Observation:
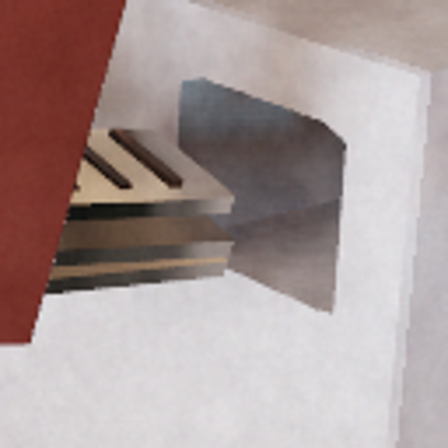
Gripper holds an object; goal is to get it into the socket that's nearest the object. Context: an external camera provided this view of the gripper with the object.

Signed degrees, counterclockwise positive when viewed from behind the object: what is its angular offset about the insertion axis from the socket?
-10
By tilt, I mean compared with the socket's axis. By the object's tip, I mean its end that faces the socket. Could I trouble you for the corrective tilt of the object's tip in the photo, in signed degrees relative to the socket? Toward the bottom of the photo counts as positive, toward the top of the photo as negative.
-9°
